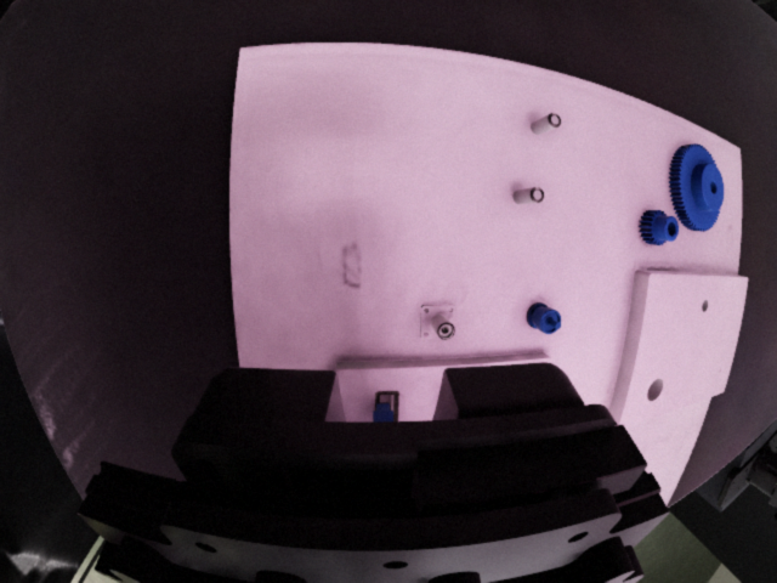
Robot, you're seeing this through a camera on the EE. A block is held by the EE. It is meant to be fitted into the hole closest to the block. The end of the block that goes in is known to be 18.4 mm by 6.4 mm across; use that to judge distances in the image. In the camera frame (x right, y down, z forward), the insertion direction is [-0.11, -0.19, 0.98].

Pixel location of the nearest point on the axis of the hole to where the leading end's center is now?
[387, 413]
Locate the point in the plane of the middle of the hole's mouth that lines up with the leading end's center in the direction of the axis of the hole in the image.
[383, 415]
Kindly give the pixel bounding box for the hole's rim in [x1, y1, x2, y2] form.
[379, 394, 394, 427]
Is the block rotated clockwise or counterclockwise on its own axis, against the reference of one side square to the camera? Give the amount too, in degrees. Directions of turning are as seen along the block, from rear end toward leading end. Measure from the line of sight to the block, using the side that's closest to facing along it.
0.6 degrees counterclockwise
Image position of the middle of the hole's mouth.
[386, 411]
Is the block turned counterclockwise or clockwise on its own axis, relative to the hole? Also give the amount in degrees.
2.6 degrees counterclockwise
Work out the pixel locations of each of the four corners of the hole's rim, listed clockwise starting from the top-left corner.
[379, 395], [394, 394], [393, 426], [379, 427]
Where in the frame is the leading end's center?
[383, 418]
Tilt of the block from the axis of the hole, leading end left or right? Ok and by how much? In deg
4.8 degrees right
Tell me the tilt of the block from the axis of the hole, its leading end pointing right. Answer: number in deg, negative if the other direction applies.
4.8
